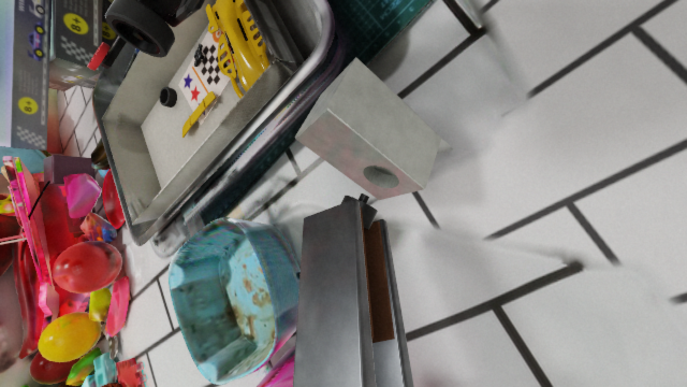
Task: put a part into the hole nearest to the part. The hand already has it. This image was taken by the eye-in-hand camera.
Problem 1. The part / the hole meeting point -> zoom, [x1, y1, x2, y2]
[320, 110, 430, 220]
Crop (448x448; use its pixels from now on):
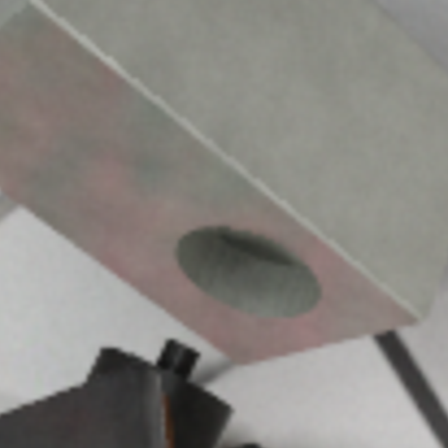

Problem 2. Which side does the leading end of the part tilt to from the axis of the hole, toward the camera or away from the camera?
toward

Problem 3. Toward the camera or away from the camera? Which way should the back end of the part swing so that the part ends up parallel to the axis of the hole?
toward

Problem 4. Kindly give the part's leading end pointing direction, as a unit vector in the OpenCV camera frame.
[0.45, -0.89, 0.12]

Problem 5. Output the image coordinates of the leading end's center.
[183, 346]

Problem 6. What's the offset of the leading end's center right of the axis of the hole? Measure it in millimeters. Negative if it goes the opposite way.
-3.4

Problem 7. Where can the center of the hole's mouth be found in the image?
[247, 274]

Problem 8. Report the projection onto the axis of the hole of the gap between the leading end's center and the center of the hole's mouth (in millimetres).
12.8 mm

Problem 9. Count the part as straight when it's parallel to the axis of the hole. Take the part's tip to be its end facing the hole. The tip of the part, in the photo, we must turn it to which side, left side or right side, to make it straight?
left

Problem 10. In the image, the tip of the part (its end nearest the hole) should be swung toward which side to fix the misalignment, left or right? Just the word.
left

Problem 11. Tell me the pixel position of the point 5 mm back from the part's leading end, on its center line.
[163, 387]

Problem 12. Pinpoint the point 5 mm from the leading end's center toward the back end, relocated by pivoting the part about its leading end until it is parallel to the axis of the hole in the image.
[167, 385]

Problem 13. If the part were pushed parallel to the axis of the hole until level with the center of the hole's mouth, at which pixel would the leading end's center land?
[223, 253]

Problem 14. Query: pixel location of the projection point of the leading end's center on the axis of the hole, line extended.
[208, 367]
